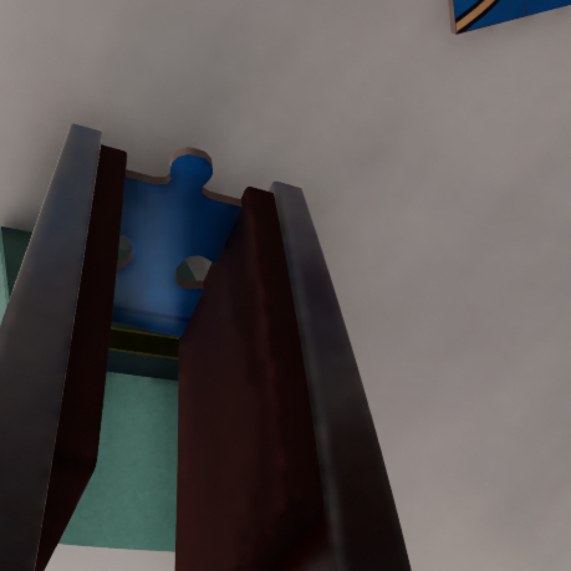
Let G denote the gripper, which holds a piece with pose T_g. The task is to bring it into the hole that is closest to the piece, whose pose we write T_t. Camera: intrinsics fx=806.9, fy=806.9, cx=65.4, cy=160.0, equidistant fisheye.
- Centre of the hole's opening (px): (122,340)
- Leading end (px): (128,321)
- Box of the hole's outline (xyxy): [51, 319, 193, 359]
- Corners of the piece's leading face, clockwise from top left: (69,302), (186,330), (187,339), (68,311)
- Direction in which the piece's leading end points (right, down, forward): [-0.24, 0.81, 0.53]
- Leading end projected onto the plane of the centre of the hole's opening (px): (119,347)
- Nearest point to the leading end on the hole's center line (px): (131,314)
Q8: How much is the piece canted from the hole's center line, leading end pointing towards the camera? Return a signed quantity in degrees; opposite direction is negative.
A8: -14
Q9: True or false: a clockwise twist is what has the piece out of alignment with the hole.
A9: True
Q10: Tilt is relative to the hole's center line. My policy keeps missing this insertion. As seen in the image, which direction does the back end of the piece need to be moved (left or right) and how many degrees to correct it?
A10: Left, 3 degrees
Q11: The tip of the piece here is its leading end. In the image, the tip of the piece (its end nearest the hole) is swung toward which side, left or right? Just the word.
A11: left
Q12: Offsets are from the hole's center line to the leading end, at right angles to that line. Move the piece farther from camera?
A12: Yes
